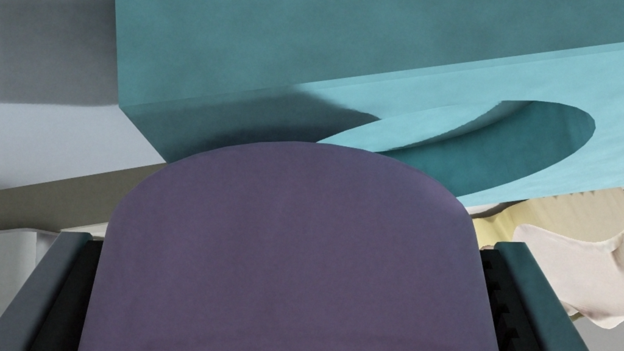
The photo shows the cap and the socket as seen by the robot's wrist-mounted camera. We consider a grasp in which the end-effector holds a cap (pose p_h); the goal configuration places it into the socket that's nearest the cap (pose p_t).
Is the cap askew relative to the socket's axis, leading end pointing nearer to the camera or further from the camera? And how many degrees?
further, 19.0°
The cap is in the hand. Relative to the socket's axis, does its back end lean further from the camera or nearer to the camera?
nearer
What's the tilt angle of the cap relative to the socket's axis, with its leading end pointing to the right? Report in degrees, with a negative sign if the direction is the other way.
4.7
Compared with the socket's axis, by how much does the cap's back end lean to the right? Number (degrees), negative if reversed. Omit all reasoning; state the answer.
-4.7
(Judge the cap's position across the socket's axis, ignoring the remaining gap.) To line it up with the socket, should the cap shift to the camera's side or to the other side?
the other side
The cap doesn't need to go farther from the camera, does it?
Yes, it does.
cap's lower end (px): (293, 247)
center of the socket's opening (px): (423, 169)
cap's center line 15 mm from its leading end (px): (291, 340)
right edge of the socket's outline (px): (586, 143)
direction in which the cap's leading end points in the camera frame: [0.00, -0.82, 0.58]
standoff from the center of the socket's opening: 12.2 mm
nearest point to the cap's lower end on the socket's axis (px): (436, 236)
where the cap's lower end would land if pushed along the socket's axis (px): (284, 174)
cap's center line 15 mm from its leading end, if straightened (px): (304, 345)
